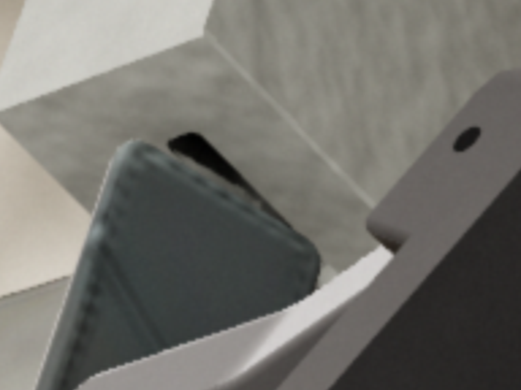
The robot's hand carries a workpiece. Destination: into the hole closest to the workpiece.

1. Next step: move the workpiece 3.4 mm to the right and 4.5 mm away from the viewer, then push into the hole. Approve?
No. Swing the workpiece's back end 5° away from the viewer, pivoting on its leading end. Turn it 21° clockwise, as seen from its back end. Then make that move, and slide it straight in.
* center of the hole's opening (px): x=255, y=213
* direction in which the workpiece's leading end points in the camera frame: [0.29, -0.72, 0.63]
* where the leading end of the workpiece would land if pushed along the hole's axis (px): x=229, y=172
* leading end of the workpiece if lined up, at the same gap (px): x=247, y=235
